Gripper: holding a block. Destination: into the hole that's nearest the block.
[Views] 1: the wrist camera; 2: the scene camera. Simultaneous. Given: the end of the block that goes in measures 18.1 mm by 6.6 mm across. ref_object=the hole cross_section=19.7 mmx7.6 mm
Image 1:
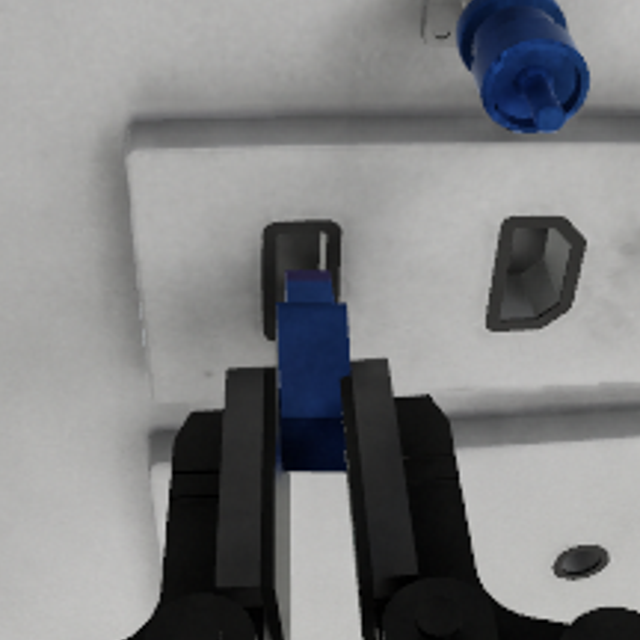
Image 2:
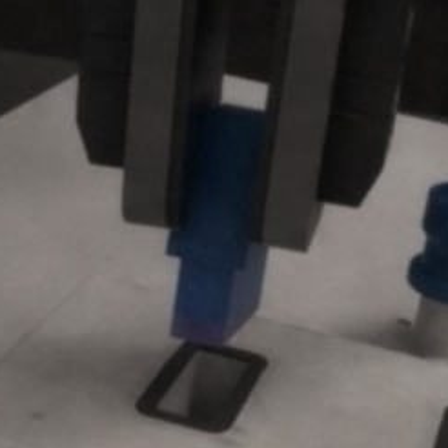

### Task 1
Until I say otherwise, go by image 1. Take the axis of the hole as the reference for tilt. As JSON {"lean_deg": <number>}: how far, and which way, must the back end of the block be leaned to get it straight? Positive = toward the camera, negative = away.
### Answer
{"lean_deg": -6}
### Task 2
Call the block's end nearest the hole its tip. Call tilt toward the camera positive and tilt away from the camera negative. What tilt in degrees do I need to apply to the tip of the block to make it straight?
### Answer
+6°
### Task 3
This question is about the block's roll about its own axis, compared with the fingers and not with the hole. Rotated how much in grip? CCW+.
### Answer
-6°
